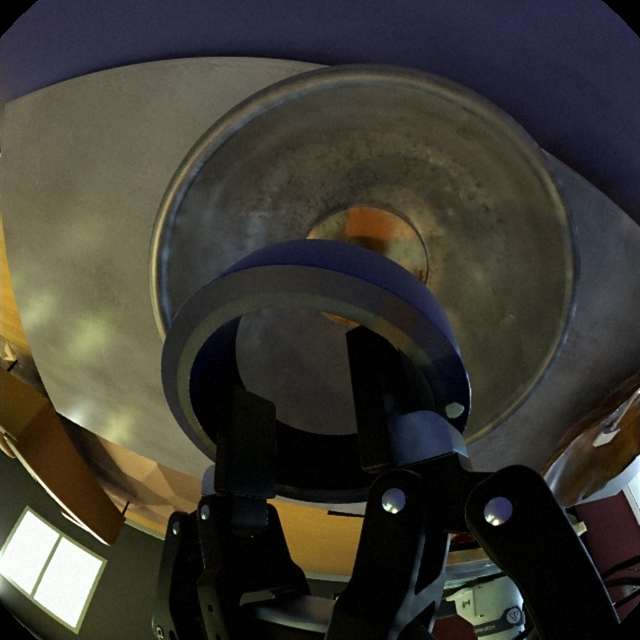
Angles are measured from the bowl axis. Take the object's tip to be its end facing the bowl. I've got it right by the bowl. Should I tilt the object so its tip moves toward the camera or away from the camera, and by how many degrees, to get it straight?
Tip toward the camera, 2°
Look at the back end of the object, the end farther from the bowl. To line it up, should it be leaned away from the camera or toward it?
Away
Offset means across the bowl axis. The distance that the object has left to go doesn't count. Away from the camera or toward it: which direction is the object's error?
Away from the camera.
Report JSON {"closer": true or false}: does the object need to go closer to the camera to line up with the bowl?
{"closer": true}
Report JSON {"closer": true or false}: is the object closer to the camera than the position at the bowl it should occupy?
{"closer": false}
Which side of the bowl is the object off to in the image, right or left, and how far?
Left, 20 mm
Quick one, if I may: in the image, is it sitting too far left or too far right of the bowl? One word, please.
left
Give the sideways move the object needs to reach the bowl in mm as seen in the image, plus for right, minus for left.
+20 mm
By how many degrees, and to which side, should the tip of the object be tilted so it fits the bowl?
4° to the left
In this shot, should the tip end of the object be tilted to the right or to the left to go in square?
It should be tilted to the left.
